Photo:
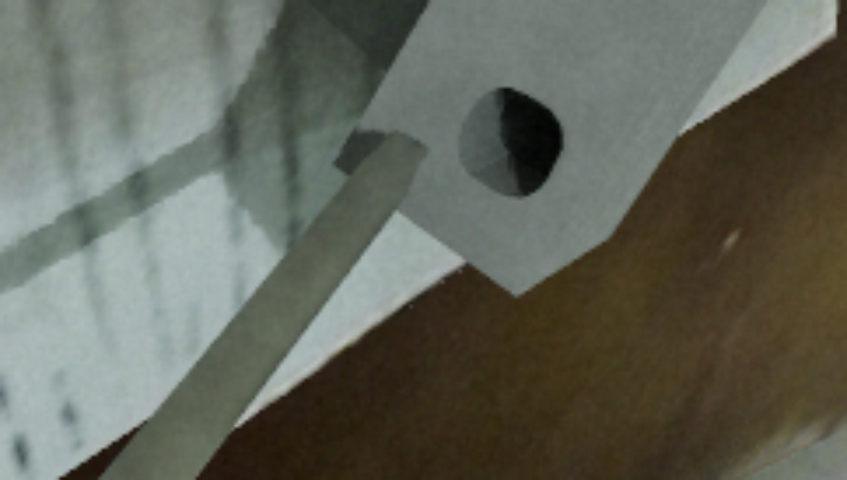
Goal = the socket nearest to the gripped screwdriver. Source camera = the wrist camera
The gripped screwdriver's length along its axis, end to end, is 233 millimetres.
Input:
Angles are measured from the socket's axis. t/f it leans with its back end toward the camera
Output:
true

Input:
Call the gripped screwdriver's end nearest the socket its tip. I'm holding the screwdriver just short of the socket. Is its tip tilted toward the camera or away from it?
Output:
Away from the camera.

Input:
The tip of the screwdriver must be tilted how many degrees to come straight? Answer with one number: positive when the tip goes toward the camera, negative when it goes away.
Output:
+6°

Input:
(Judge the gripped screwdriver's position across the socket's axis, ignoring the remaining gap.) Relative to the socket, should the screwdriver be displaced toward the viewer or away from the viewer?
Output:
Toward the viewer

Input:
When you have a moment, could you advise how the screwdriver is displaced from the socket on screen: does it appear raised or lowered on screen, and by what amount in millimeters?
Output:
Raised, 4.4 mm

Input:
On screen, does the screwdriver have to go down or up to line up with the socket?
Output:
Down

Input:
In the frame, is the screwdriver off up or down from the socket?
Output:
up

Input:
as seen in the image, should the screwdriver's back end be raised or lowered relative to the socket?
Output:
it should be raised.
